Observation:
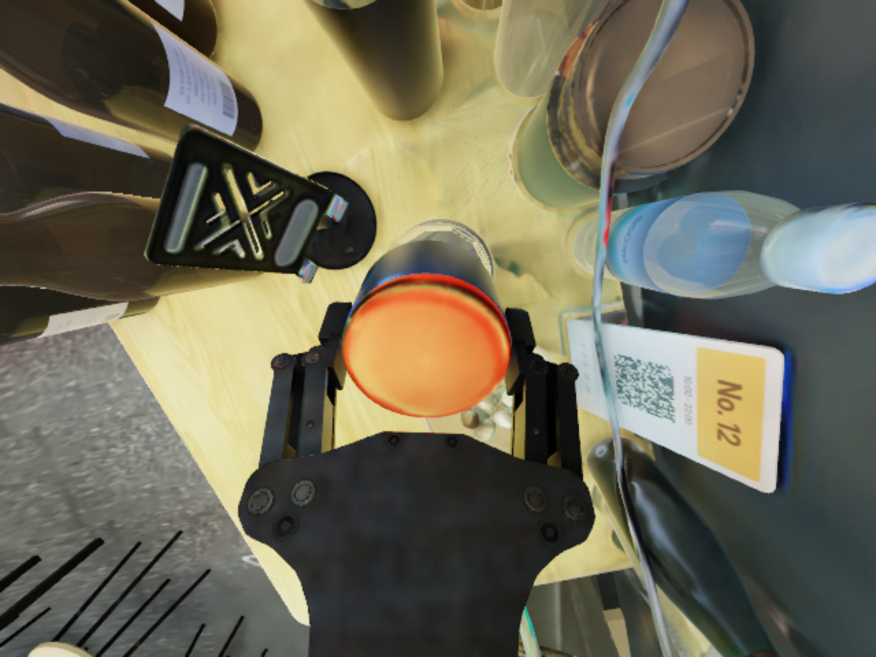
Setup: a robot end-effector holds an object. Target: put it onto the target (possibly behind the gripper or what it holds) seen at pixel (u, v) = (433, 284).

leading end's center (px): (429,307)
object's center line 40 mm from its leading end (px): (426,358)
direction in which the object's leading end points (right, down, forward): [-0.01, -0.51, 0.86]
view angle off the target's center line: 9°

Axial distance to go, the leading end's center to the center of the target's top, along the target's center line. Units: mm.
Hard to tell when looking along the axis: about 6 to 22 mm. A look from the side would settle it.
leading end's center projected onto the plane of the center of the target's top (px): (431,303)
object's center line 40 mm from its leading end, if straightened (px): (416,331)

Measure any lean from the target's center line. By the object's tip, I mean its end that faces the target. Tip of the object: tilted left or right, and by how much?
Left by 5°

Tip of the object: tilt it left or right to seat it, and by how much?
Right by 5°

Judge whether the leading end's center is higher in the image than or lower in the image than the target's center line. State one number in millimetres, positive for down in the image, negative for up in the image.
9.1

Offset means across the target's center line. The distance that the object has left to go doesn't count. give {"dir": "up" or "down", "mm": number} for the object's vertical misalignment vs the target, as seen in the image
{"dir": "down", "mm": 9.1}

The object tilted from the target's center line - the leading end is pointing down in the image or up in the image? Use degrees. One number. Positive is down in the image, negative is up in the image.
-15

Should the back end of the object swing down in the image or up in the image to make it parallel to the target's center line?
up
